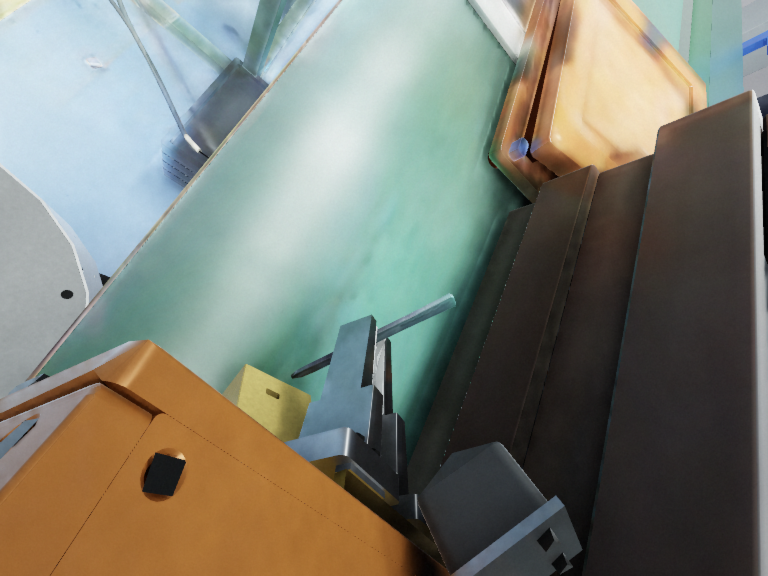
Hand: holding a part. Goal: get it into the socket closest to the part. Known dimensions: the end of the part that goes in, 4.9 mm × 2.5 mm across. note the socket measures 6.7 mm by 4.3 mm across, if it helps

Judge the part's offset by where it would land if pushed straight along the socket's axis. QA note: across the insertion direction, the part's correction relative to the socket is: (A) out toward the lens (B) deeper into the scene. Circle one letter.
A
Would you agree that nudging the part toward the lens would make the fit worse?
No
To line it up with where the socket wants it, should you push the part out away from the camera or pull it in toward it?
Pull in
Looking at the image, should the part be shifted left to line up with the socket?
Yes
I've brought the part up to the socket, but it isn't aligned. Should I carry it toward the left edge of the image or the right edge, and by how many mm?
The left edge, 2.0 mm
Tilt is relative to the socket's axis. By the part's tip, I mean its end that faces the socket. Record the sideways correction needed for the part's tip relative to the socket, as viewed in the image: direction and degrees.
Right, 25°
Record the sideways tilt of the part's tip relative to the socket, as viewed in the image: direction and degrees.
Left, 25°
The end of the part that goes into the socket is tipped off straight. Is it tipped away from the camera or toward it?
away
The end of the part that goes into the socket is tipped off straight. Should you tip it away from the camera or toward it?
toward
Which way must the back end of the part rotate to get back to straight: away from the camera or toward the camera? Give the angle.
Away from the camera, 5°
